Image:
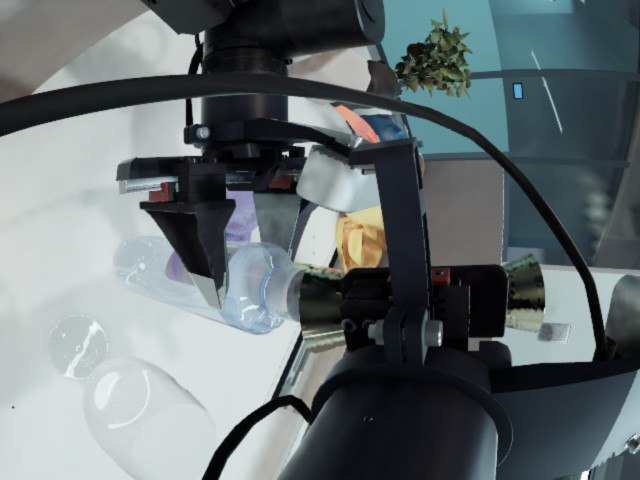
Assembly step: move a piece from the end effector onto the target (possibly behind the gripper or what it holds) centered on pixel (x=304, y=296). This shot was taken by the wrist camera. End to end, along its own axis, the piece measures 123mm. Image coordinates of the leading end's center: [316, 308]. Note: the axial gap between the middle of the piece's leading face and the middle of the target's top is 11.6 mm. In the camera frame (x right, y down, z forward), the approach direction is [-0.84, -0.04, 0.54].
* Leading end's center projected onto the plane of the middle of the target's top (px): [300, 305]
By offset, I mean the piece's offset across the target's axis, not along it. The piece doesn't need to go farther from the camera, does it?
Yes, it does.
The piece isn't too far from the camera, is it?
No, it isn't.
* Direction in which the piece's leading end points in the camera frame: [-0.94, 0.09, 0.32]
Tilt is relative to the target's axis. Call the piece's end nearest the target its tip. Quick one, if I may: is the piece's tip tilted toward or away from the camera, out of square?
Toward
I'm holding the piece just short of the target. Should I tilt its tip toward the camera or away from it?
Away from the camera.
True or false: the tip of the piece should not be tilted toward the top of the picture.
False
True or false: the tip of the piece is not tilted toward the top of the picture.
True
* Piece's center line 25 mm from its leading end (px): [358, 307]
